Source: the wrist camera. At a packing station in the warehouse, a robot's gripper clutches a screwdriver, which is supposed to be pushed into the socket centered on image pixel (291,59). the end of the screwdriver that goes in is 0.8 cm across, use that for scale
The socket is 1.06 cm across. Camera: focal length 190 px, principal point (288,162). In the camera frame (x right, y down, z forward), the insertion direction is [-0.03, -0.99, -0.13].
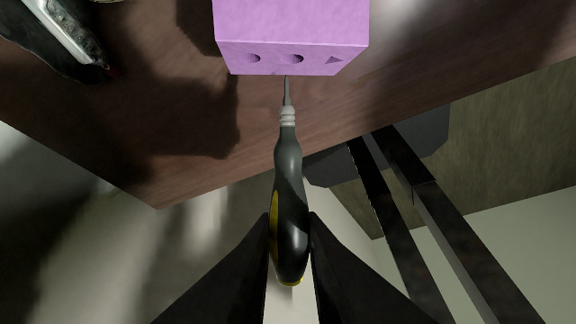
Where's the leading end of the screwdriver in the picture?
(286,74)
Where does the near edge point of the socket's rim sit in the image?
(292,54)
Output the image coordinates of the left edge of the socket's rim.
(279,59)
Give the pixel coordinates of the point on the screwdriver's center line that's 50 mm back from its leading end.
(288,176)
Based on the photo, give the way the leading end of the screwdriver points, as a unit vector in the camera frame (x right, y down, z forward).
[-0.02, -0.99, -0.13]
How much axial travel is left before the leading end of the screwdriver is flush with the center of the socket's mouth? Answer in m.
0.0041 m
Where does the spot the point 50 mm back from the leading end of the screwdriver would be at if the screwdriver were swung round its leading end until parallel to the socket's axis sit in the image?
(289,176)
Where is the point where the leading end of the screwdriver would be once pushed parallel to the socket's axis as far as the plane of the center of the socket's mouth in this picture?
(285,65)
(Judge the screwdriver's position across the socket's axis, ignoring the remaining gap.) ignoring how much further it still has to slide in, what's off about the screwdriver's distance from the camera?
it's too far
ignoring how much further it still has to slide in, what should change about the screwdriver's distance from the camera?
make it closer
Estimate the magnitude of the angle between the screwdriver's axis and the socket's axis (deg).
1°
